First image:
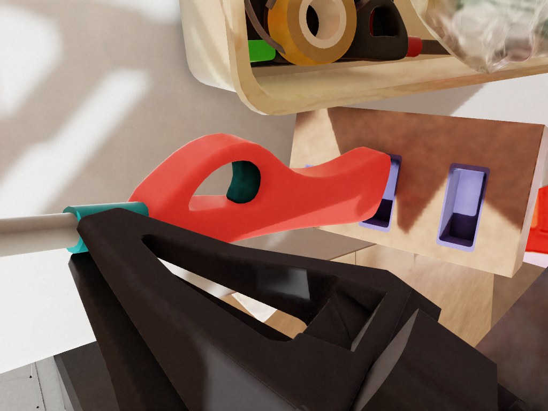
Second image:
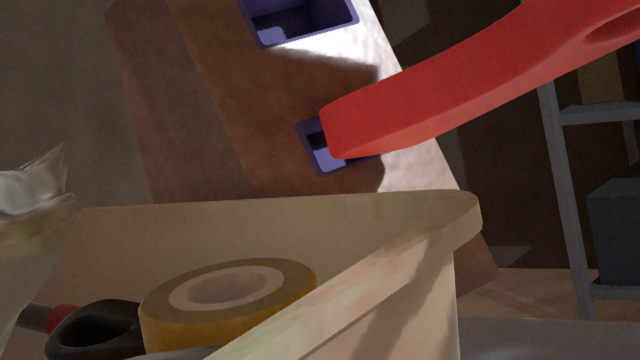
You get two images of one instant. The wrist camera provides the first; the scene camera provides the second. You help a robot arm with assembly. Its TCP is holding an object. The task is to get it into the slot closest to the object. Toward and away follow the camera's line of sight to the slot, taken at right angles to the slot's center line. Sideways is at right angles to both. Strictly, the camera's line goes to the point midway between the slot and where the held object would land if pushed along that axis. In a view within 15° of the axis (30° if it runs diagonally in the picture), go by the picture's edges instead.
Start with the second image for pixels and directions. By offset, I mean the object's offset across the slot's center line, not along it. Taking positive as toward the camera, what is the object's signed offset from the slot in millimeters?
+4.9 mm
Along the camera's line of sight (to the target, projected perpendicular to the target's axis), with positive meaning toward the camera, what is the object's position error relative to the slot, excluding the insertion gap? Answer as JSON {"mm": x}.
{"mm": 4.9}
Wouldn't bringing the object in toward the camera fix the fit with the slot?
No
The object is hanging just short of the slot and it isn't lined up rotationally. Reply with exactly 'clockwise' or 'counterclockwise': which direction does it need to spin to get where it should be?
counterclockwise
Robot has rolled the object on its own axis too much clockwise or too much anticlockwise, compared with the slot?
clockwise
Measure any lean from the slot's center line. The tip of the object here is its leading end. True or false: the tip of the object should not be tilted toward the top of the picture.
True
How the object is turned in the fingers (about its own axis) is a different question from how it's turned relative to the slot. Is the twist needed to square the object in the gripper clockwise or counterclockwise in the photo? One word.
clockwise
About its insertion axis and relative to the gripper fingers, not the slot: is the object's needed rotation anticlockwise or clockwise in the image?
clockwise
